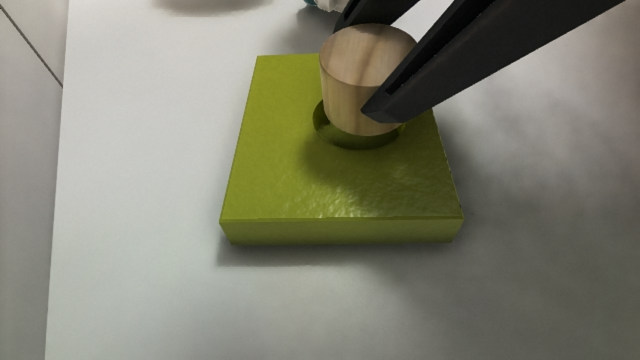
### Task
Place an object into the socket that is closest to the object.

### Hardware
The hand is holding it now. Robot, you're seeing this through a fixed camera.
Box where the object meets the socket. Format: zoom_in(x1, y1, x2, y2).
zoom_in(290, 0, 500, 210)
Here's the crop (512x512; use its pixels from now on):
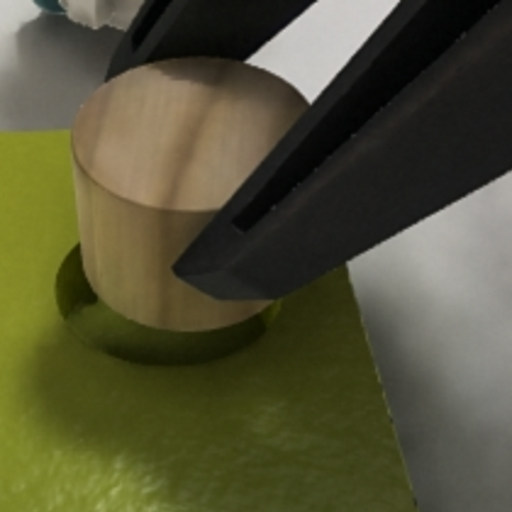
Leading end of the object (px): (187, 252)
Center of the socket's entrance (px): (167, 283)
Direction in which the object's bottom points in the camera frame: [0.08, 0.55, 0.83]
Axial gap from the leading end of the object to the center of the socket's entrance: 9.2 mm
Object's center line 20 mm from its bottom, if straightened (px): (196, 130)
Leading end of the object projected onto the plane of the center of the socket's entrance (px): (183, 299)
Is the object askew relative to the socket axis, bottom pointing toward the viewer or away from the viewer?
Away
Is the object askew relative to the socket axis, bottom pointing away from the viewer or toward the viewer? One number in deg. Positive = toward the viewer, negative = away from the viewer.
-4.6
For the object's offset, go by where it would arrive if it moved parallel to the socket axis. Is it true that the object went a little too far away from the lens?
No
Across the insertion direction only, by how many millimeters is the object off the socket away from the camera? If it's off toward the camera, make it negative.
-3.4 mm
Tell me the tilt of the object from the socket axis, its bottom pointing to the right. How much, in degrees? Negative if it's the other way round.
1.3
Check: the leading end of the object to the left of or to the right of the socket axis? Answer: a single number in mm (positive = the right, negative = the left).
2.8
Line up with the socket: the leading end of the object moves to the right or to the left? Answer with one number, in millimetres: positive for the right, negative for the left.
-2.8
